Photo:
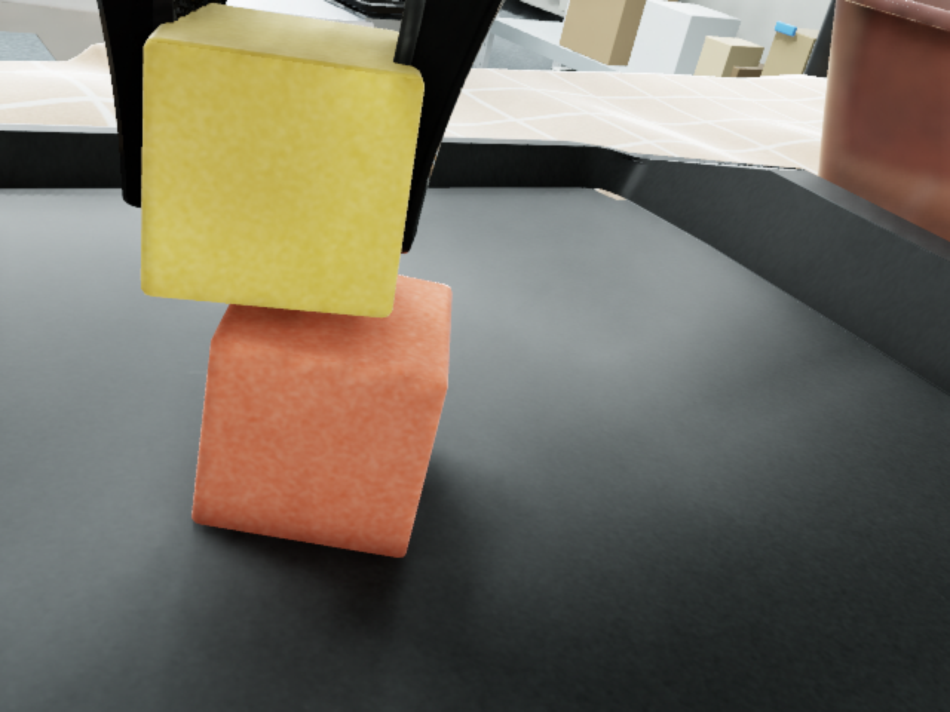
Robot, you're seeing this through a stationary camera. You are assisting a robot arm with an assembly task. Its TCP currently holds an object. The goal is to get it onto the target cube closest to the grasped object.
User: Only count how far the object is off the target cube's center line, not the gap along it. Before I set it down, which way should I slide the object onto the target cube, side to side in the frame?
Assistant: Right

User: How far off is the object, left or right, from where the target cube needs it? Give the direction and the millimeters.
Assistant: 12 mm left

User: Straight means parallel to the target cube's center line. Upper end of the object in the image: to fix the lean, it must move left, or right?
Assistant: right

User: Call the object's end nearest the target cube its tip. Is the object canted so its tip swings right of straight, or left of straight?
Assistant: Right

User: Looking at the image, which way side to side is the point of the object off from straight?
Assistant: Right

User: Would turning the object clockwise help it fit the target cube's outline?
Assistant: Yes.

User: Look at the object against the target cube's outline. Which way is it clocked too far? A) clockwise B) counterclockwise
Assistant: B

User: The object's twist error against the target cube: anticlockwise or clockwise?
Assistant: The twist error is anticlockwise.

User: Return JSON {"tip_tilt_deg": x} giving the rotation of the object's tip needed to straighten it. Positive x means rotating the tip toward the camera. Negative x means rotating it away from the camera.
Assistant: {"tip_tilt_deg": -2}

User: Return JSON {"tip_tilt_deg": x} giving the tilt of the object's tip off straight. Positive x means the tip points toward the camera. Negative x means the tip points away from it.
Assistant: {"tip_tilt_deg": 2}

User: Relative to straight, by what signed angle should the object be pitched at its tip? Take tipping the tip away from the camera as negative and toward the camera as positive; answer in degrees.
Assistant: -2°

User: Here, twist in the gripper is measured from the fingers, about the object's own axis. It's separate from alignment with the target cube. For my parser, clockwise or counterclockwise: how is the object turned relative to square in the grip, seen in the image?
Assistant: counterclockwise
